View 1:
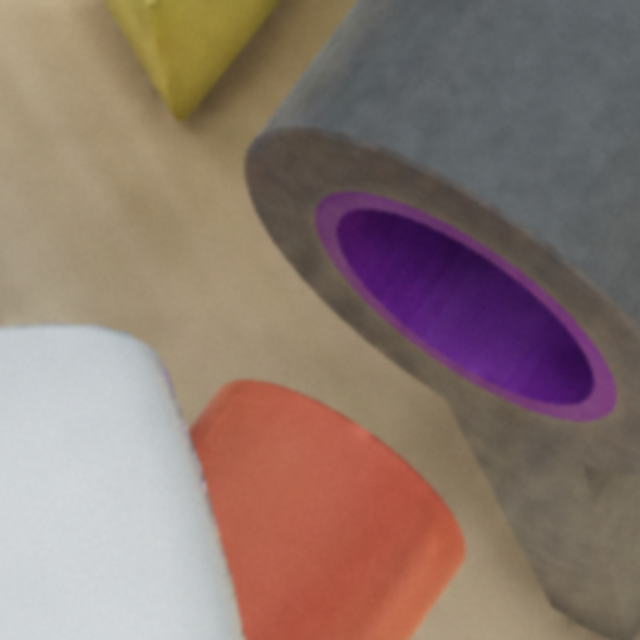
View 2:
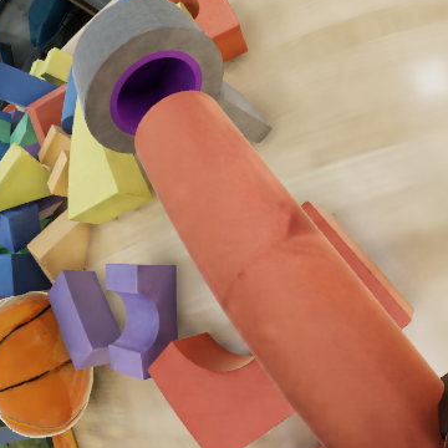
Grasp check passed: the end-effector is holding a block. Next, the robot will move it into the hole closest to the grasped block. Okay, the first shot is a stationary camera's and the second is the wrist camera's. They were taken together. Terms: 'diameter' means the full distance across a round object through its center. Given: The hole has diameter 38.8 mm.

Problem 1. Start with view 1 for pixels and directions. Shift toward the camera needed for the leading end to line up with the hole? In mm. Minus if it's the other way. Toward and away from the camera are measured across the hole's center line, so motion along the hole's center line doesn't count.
-0.3

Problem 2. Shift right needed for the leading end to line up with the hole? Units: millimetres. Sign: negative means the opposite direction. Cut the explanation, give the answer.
0.3

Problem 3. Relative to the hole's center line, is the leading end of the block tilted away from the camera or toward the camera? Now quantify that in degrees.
Away, 3 degrees
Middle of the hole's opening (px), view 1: (464, 308)
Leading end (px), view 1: (341, 475)
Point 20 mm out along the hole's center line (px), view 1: (376, 430)
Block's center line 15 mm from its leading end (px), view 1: (275, 567)
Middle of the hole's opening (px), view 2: (157, 95)
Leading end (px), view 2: (177, 130)
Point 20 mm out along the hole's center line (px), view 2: (172, 120)
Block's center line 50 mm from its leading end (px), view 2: (235, 219)
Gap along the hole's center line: 27.6 mm
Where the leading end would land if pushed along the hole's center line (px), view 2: (156, 95)
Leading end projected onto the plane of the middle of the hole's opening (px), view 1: (462, 306)

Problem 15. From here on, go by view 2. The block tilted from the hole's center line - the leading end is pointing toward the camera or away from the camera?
Away

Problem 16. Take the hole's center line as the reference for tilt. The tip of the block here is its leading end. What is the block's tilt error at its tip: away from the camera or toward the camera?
The tip is off by 3° away from the camera.
